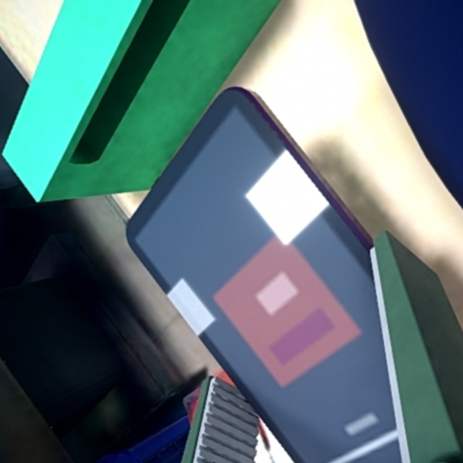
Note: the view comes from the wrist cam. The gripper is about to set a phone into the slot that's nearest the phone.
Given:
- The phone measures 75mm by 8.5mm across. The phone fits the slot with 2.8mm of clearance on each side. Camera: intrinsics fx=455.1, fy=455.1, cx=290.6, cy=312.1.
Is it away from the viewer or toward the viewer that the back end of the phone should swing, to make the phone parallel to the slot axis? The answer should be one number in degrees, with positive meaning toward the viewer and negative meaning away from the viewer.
1.0
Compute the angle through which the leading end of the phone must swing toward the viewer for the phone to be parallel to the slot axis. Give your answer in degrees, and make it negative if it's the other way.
-1.0
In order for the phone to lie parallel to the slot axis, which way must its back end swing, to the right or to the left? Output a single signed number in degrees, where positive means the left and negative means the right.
0.6
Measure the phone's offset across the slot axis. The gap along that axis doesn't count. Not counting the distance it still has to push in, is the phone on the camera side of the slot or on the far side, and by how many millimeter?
On the camera side, 5.5 mm.
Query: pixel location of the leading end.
[173, 162]
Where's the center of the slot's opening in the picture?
[126, 84]
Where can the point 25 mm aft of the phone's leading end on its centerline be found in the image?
[217, 220]
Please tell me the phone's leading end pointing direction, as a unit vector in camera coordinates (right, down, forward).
[-0.61, -0.79, 0.04]
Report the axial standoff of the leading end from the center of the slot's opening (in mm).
36.0
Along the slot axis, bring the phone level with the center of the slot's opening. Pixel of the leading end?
[112, 81]
